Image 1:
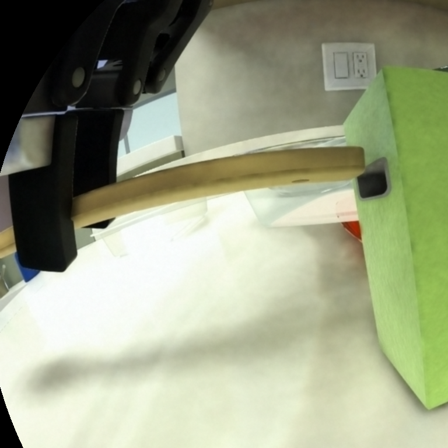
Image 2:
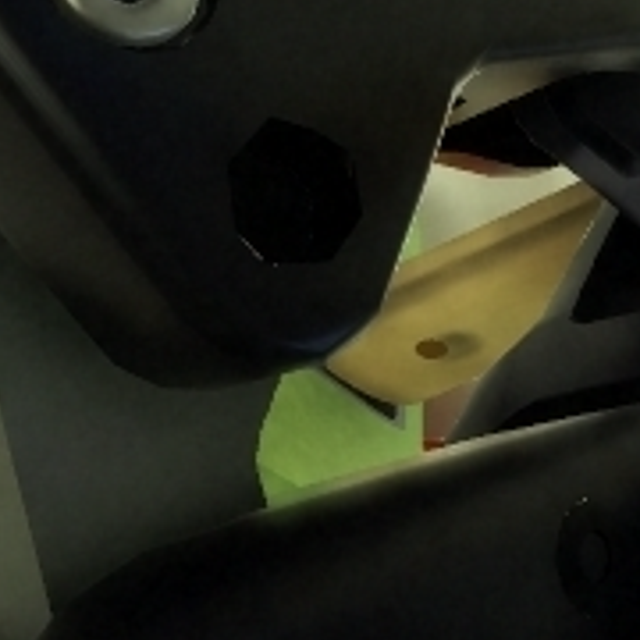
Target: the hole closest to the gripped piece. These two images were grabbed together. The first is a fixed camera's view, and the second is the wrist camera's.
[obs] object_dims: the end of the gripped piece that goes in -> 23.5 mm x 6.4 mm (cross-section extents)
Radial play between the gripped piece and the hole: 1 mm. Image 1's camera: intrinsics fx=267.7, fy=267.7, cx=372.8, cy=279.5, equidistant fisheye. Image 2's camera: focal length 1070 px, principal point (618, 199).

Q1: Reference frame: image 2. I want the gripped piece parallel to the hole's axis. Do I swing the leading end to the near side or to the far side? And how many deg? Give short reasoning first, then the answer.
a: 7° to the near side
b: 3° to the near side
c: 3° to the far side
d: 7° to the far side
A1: If it were straight, the gripped piece would be seen about 59° from end-on
It's seen about 52° from end-on
Its back end leans 59 - 52 = 7° to the near side, so its leading end points to the far side
Final answer: a
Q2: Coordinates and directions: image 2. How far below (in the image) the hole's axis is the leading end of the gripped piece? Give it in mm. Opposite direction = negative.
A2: +0.2
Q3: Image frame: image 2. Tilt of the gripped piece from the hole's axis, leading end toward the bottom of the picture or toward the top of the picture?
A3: up
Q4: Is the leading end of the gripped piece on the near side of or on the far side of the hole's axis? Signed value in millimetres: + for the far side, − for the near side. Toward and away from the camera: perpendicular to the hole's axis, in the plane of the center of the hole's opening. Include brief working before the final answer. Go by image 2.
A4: Image 2: leading end at (348, 364), hole at (345, 364)
Image 1: leading end at (356, 165), hole at (370, 182)
Let g be the gap along the axis, d the offset away from image 2's camera, and s the offset downward in image 2
s ≈ 0.2 mm
In image 2 it looks 0.4 mm out along the axis: 0.85 g + 0.52 d = 0.4
In image 1 it looks -5.0 mm across the axis (down is positive): 0.77 d - 0.64 s = -5.0
Solving: g = 4.3 mm, d = -6.3 mm
Final answer: -6.3
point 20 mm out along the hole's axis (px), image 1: (299, 193)
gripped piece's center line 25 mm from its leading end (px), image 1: (260, 171)
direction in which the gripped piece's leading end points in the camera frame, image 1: [0.93, -0.15, 0.34]
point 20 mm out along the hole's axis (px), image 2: (451, 311)
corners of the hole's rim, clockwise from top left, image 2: (290, 301), (396, 381), (396, 424), (285, 345)
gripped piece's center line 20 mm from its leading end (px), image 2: (455, 315)
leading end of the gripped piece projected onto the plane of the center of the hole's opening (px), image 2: (324, 376)
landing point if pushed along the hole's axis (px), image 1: (372, 164)
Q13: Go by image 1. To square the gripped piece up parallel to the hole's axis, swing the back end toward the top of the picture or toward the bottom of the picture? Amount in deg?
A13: 6° down
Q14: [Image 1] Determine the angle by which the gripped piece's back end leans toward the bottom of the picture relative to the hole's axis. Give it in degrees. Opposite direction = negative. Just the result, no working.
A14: -6
